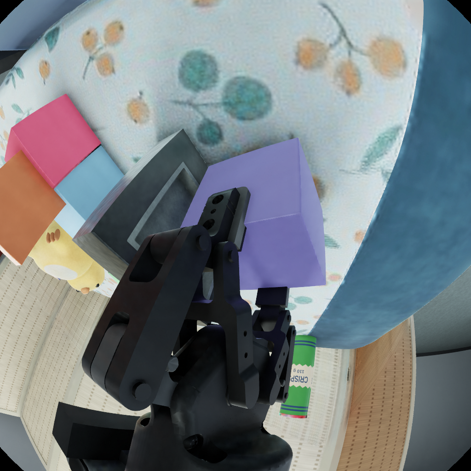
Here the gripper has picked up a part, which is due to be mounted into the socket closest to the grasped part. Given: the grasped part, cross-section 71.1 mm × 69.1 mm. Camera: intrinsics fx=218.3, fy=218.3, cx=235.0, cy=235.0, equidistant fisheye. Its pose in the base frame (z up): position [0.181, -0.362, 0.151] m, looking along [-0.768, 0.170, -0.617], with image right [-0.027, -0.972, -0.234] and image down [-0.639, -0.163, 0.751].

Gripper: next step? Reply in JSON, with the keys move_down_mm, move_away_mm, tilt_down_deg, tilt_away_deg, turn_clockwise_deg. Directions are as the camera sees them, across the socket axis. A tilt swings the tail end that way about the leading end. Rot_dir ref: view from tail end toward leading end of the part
{"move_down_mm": 0.9, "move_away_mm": -20.4, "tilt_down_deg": 1, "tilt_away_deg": 0, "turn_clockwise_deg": 4}
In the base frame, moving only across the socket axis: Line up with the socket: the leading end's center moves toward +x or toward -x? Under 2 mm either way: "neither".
+x
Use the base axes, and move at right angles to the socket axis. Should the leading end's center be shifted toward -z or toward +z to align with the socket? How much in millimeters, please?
15.7 mm +z
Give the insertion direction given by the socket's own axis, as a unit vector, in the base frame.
[-0.44, 0.90, 0.00]
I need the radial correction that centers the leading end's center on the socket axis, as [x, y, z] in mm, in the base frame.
[11.9, 5.7, 15.7]
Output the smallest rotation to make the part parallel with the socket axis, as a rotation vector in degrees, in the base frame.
[-1, 0, 0]
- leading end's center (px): (220, 228)
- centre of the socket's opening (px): (192, 234)
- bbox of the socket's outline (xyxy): [134, 167, 229, 302]
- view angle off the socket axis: 50°
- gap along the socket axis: 11.1 mm
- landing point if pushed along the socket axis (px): (209, 230)
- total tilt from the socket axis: 1°
